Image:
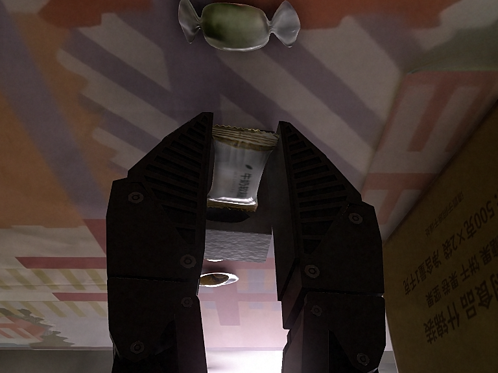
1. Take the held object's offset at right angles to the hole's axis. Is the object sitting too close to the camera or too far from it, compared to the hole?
Too far

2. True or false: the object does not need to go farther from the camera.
True

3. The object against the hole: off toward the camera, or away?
away

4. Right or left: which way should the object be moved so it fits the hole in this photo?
left

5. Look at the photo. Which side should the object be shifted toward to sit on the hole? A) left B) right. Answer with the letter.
A

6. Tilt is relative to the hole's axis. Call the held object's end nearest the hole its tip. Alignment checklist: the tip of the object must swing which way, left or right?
right
